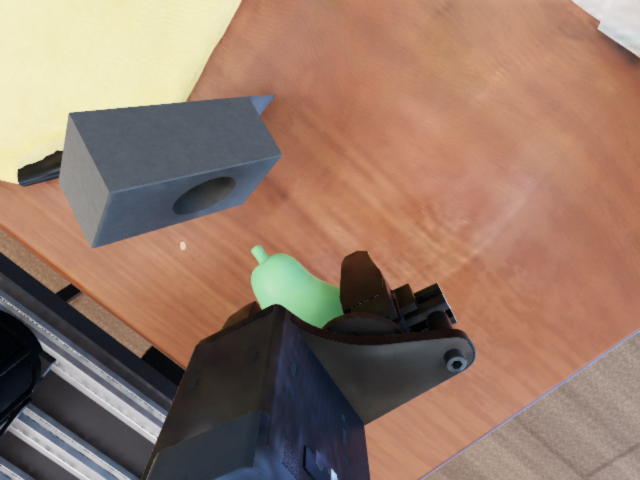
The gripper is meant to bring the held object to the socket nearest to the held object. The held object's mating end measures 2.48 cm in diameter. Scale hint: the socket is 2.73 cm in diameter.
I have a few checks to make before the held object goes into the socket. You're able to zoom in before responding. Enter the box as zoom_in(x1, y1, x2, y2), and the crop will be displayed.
zoom_in(70, 60, 350, 340)
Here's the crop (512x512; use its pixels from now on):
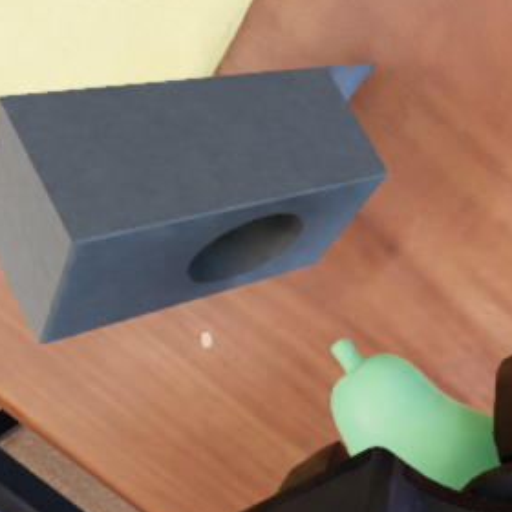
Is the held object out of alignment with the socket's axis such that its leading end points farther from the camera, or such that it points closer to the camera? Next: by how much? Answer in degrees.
closer, 5°
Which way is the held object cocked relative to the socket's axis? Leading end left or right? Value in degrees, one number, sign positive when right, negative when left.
-6
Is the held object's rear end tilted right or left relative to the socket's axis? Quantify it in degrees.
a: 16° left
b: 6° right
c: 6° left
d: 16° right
b
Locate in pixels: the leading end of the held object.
(337, 341)
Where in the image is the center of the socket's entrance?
(246, 249)
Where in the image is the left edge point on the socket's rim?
(188, 278)
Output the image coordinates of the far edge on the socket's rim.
(257, 266)
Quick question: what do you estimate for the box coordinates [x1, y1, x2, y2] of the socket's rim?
[186, 213, 303, 282]
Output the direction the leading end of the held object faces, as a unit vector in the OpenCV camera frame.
[-0.58, -0.81, 0.03]
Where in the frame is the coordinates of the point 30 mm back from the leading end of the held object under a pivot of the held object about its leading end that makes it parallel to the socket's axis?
(406, 464)
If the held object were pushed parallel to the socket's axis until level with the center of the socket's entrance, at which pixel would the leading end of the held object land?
(278, 235)
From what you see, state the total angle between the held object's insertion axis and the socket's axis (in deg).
8°
